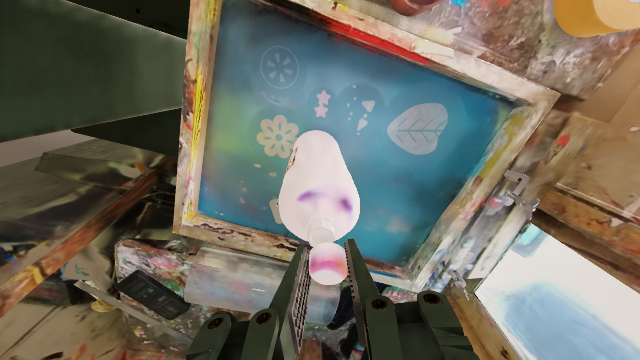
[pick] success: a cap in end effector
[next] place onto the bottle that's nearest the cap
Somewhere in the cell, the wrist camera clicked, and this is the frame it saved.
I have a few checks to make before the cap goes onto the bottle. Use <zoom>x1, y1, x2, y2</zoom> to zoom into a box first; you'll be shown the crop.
<zoom>290, 200, 390, 300</zoom>
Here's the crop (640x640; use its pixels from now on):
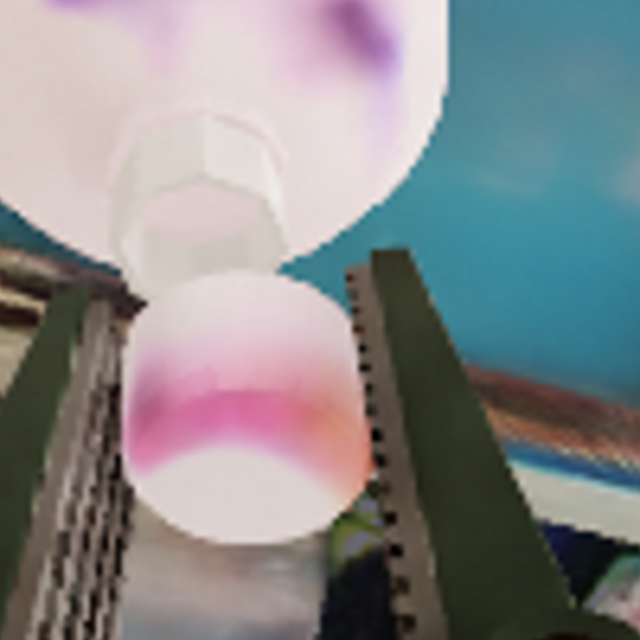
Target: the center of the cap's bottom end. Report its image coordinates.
[242, 358]
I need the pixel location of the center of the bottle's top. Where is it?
[198, 247]
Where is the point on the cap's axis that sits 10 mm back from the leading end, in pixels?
[246, 426]
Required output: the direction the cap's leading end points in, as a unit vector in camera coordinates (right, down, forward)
[-0.01, -0.44, 0.90]
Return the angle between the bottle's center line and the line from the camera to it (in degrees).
39.3
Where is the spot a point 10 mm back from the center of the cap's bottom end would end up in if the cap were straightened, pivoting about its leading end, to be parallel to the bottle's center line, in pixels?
[246, 424]
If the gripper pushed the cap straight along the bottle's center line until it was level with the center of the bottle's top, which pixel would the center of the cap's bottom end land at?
[236, 275]
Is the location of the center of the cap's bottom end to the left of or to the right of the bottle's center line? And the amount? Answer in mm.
4 mm right
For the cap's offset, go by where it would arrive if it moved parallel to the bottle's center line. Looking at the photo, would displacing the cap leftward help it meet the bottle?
Yes
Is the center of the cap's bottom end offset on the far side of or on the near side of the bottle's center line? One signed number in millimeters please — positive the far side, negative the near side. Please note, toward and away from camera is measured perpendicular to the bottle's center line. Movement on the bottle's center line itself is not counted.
5
